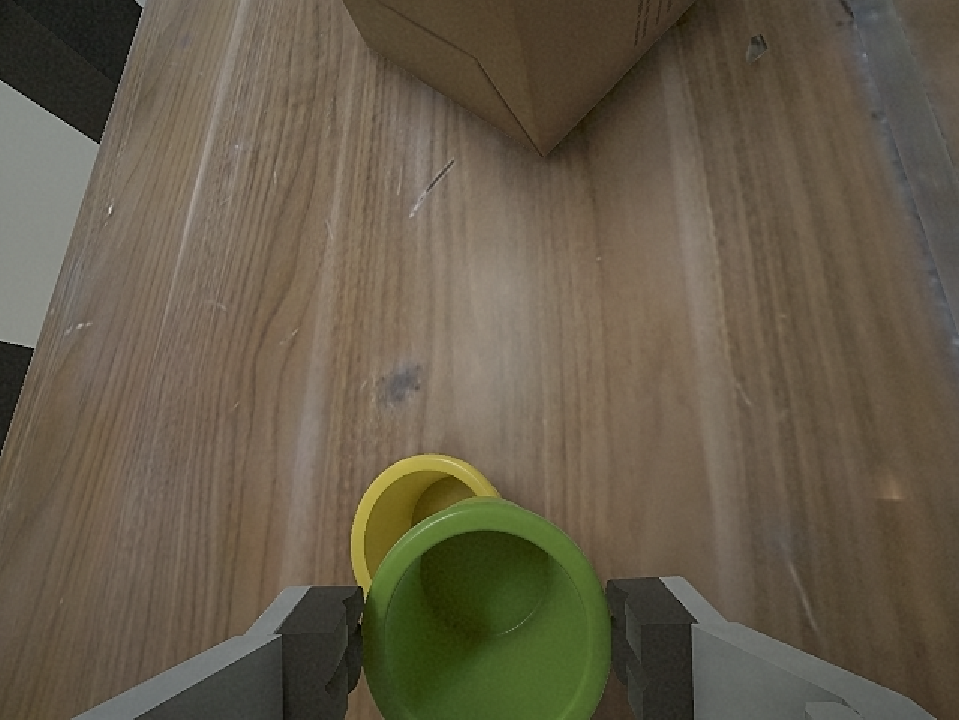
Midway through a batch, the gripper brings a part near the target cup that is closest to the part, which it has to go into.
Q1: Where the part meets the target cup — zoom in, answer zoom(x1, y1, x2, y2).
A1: zoom(250, 290, 670, 710)
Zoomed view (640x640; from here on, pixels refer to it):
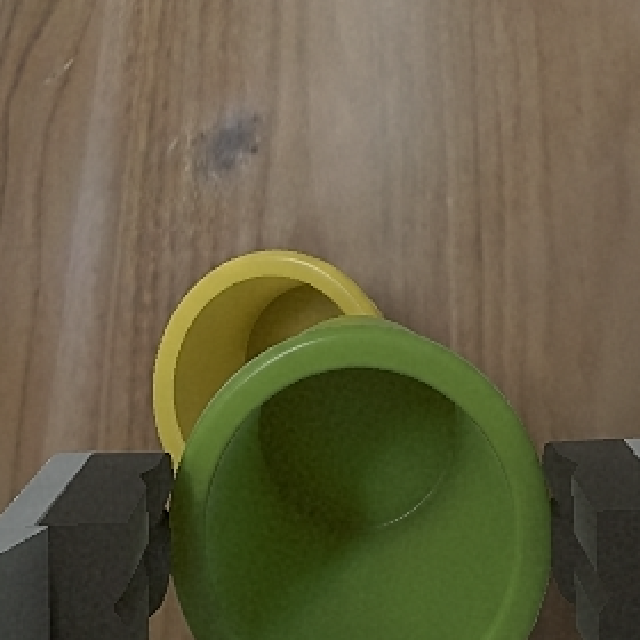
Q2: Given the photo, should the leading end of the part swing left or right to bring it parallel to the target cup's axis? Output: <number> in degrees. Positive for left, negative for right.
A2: -14
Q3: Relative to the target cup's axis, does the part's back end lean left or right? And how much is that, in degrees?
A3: right, 14°
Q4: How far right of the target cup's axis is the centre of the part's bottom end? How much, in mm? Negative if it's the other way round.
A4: 21.2
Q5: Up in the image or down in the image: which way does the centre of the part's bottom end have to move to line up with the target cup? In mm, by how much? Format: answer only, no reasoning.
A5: up, 4.4 mm
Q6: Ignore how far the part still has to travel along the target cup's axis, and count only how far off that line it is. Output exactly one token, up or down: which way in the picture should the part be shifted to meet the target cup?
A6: up
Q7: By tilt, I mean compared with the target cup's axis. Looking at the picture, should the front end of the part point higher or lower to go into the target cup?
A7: lower
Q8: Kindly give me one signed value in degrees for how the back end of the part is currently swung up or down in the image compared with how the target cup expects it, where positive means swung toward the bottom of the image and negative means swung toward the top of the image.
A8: +9°
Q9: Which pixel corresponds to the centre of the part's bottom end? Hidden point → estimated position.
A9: (358, 420)
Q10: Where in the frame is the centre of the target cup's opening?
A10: (266, 385)
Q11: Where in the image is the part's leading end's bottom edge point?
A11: (358, 531)
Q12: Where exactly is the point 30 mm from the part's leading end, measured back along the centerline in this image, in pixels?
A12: (359, 505)
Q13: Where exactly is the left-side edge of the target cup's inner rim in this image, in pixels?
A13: (171, 380)
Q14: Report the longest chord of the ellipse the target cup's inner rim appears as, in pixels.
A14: 231 px
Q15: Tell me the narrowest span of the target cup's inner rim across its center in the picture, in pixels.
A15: 196 px
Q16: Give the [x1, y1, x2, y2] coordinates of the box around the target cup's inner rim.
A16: [171, 275, 370, 506]
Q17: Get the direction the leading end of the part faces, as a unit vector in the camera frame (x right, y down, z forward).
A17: [0.01, 0.11, 0.99]
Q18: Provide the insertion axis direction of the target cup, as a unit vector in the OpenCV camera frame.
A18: [0.26, 0.25, 0.93]
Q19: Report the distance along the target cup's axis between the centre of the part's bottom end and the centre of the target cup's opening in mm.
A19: 5.9 mm
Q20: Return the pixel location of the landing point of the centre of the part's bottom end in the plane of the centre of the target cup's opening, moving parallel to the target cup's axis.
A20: (365, 413)
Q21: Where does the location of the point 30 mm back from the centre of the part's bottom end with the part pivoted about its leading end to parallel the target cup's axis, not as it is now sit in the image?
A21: (307, 468)
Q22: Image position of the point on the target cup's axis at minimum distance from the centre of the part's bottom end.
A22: (255, 390)
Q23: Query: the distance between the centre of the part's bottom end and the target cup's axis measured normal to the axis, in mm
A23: 21.6 mm
